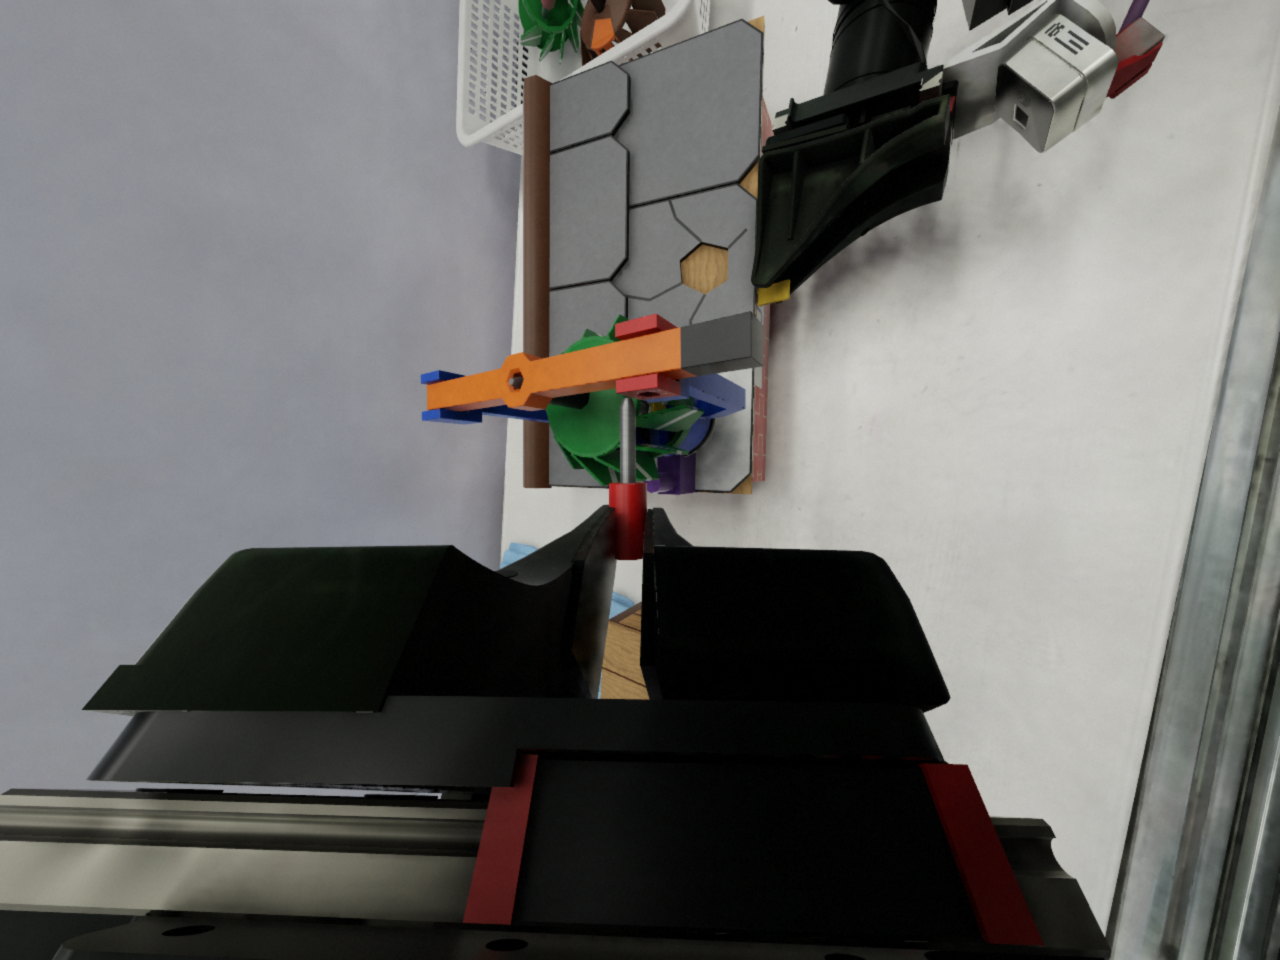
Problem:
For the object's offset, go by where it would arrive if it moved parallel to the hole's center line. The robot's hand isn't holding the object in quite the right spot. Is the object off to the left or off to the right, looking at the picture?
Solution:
It's off to the left.
